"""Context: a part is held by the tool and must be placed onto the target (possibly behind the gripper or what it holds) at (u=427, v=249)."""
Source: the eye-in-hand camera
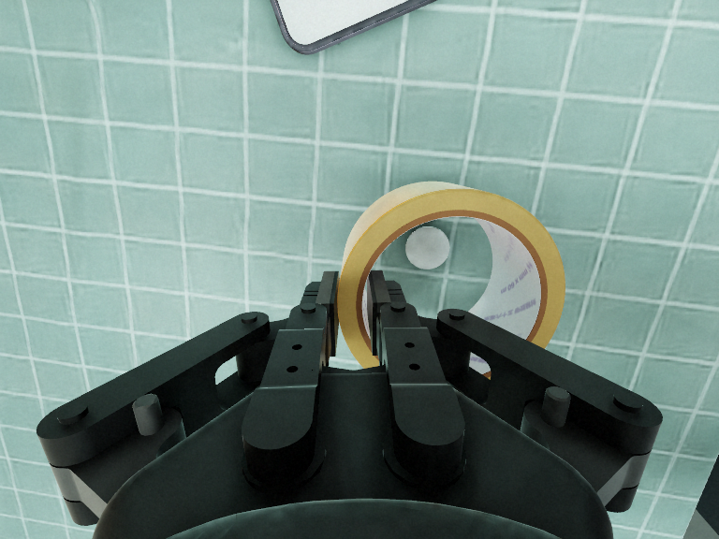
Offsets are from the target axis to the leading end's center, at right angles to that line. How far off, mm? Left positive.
4 mm
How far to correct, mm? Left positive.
-4 mm
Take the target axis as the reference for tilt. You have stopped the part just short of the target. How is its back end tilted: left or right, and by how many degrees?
Right, 6°
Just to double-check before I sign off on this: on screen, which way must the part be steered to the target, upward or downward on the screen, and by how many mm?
Upward, 3 mm
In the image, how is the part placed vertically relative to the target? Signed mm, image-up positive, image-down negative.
-3 mm
